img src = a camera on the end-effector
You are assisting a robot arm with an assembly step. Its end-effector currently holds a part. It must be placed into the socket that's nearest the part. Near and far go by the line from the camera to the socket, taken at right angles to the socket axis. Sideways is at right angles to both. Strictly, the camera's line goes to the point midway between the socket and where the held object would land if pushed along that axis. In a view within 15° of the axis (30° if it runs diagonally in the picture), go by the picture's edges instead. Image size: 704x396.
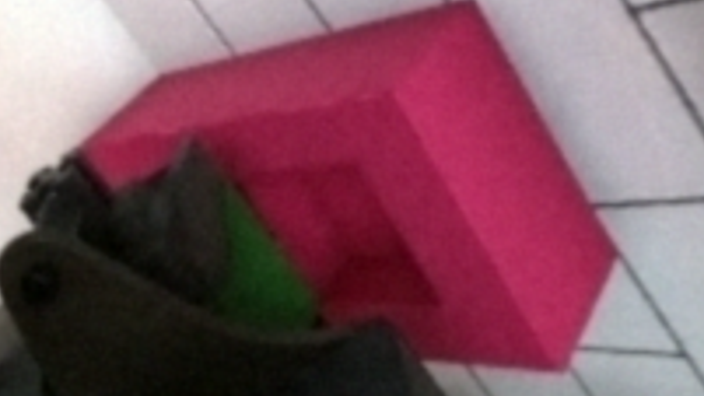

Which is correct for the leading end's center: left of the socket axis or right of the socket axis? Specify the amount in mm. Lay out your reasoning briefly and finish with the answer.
Leading end at x=204, y=257, socket at x=334, y=236
Gap along the axis ≈ 22.8 mm
Pushed straight in, it lands at x=265, y=187
Its miss has a component of 84.7 px left
Scale that way ≈ 4.56 px/mm
Offset = 84.7 / 4.56 = 18.6 mm
Final answer: Left, 18.6 mm

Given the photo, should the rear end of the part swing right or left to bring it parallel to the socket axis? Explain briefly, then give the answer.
Leading end at x=204, y=257
10 mm back along its center line: x=184, y=293
If it were straight, that would be at x=174, y=291
The difference has a component of 10.1 px right
At about 4.98 px/mm, that's 10.1 / 4.98 = 2.0 mm
Its rear end leans asin(2.0 / 10) = 12° that way, so its leading end points left
Final answer: Left

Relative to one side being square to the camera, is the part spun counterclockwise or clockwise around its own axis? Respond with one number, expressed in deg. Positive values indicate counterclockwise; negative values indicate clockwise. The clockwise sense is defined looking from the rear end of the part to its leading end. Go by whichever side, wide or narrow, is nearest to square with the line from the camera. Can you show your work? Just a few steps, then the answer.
Across its leading end, its midline runs from x=154, y=193 to x=252, y=318
Square to the camera, that would run from x=130, y=214 to x=279, y=300
So it's rolled about 32° clockwise
Final answer: -32

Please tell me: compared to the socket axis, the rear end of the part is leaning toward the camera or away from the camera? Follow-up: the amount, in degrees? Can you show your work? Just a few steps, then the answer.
If it were straight, the part would be seen about 63° from end-on
It's seen about 52° from end-on
Its rear end leans 63 - 52 = 11° toward the camera, so its leading end points away from the camera
Final answer: Toward, 11 degrees
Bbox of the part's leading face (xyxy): [93, 169, 321, 334]
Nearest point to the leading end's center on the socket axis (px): x=276, y=312
